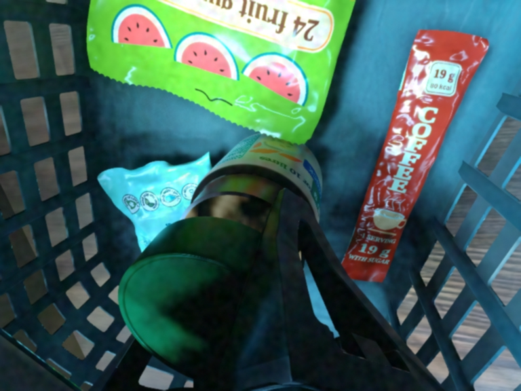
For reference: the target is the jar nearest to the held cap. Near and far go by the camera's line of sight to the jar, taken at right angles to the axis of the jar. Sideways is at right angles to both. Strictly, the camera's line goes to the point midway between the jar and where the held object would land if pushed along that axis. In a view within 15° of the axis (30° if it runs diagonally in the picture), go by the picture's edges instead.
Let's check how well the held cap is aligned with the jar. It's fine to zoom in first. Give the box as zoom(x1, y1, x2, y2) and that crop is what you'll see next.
zoom(80, 131, 340, 391)
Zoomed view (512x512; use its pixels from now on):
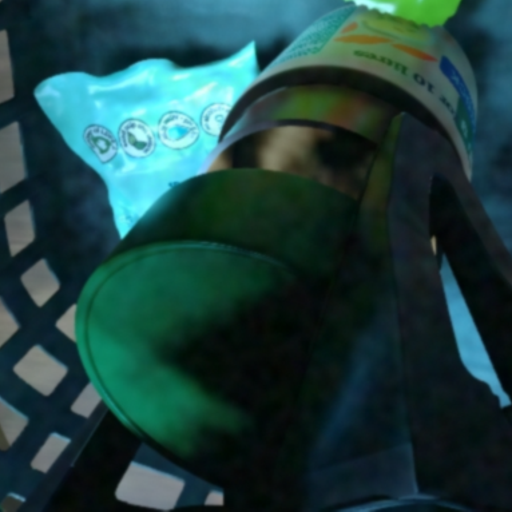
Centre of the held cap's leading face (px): (282, 307)
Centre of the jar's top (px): (312, 235)
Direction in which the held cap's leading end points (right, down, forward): [0.24, -0.46, 0.86]
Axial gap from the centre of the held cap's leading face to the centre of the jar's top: 17.5 mm
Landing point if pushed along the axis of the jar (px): (307, 253)

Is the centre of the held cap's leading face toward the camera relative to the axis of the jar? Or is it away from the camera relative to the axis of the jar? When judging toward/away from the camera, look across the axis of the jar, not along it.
Away

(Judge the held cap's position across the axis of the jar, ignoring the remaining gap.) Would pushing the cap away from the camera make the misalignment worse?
Yes
